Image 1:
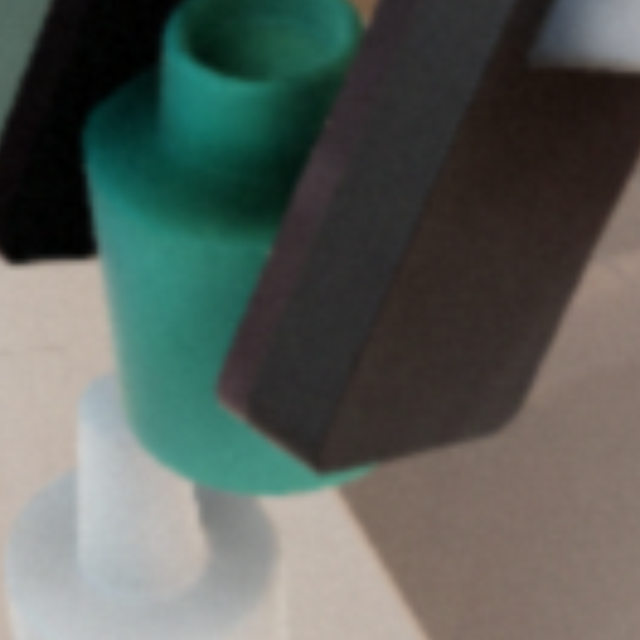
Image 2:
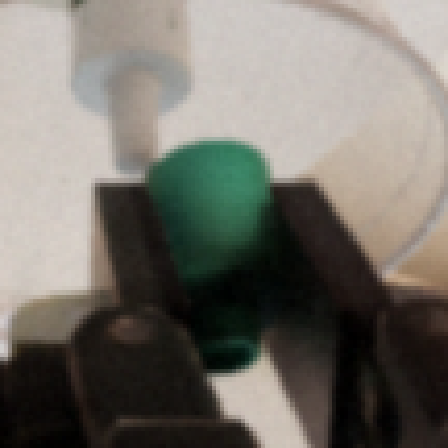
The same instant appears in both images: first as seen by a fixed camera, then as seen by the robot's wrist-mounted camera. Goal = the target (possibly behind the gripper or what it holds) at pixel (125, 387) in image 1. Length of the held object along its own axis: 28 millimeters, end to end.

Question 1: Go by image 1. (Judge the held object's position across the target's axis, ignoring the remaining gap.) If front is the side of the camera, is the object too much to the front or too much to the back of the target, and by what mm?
Too much to the front, 3.4 mm.
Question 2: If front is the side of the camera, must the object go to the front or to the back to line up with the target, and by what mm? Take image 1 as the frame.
To the back, 3.4 mm.
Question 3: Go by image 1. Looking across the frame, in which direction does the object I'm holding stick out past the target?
To the right.
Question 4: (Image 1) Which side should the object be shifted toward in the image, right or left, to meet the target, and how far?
Left, 8.9 mm
